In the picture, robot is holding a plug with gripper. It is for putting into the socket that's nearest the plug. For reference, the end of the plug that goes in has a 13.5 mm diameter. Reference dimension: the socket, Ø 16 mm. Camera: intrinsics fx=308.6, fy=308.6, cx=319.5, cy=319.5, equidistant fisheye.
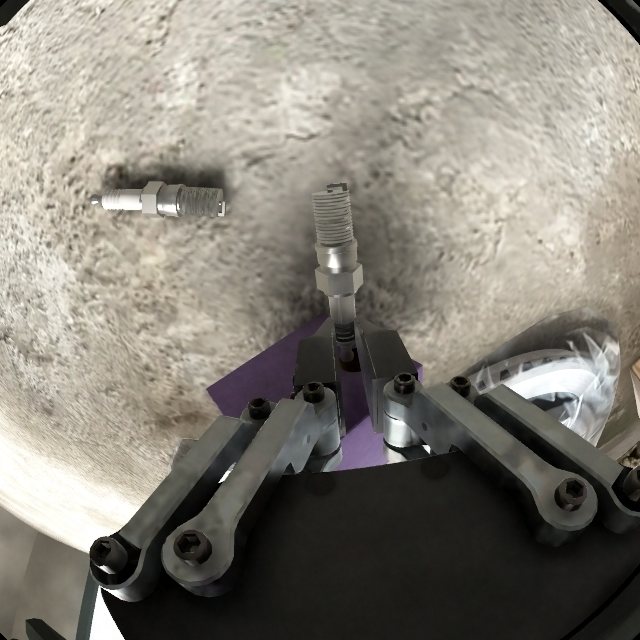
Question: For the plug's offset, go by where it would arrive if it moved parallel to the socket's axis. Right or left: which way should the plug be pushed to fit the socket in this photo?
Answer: It should be pushed to the right.
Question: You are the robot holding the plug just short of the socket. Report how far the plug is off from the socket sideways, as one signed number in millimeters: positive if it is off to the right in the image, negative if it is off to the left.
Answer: -4.0 mm
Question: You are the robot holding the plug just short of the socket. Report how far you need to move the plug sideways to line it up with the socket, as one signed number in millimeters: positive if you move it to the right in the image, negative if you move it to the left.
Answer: +4.0 mm
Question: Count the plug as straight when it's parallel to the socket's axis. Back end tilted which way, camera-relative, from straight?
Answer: Away from the camera.
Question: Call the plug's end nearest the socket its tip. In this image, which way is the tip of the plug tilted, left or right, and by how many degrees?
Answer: Left, 6 degrees
